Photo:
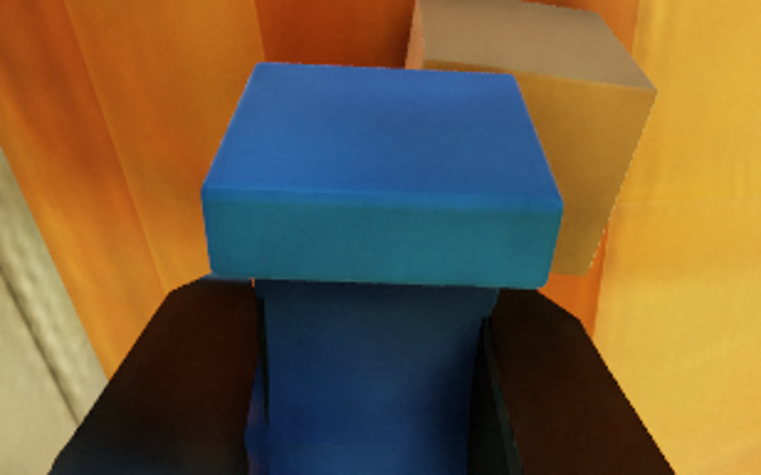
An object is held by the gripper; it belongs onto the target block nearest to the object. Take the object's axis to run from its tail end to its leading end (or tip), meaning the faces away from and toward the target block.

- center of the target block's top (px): (514, 180)
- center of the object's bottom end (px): (376, 273)
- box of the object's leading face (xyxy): [254, 58, 516, 421]
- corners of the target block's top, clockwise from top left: (421, 54), (664, 88), (588, 280), (387, 257)
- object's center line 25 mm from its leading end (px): (372, 415)
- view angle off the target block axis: 32°
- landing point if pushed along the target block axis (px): (377, 261)
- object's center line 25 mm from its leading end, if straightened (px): (370, 418)
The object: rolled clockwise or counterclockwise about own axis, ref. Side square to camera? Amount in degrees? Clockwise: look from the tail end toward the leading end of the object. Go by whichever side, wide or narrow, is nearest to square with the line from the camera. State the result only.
clockwise, 1°
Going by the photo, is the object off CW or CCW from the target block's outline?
It's off 5° CCW.
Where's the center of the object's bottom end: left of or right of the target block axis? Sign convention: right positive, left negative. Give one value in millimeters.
-19.5
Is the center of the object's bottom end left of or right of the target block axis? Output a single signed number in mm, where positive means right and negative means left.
-19.5
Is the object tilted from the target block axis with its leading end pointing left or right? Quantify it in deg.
left, 1°
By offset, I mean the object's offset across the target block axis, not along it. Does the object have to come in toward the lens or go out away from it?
in
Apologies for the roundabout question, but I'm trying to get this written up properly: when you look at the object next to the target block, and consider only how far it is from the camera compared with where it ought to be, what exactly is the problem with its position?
It's too far from the camera
